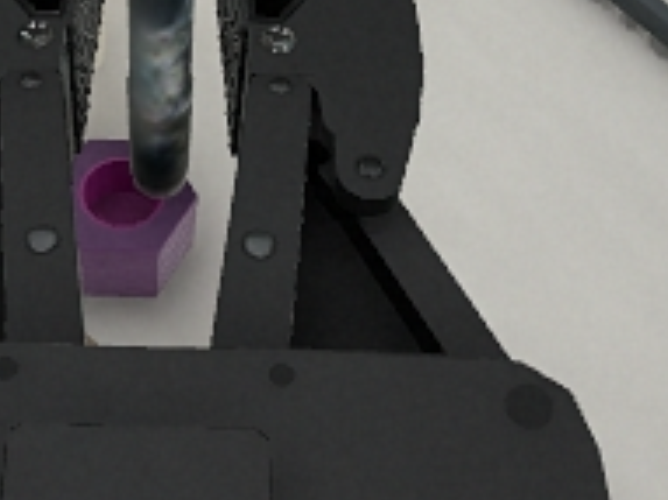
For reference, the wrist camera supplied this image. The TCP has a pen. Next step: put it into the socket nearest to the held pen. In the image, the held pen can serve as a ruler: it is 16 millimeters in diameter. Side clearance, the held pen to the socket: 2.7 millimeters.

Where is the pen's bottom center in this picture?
[159, 178]
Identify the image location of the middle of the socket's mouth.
[121, 192]
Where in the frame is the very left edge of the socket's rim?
[82, 191]
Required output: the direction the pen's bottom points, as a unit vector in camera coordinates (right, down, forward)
[0.00, 0.64, 0.77]
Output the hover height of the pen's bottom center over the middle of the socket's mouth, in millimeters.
1.2 mm
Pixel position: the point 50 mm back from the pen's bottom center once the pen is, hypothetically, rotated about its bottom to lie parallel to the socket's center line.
[165, 59]
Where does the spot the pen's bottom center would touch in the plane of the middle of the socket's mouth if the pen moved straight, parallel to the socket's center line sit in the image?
[159, 181]
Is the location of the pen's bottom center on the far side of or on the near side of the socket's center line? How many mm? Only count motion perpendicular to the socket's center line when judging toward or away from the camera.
far side, 4.0 mm
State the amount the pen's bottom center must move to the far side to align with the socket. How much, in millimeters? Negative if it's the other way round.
-4.0
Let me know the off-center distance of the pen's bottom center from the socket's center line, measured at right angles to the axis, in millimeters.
10.8 mm
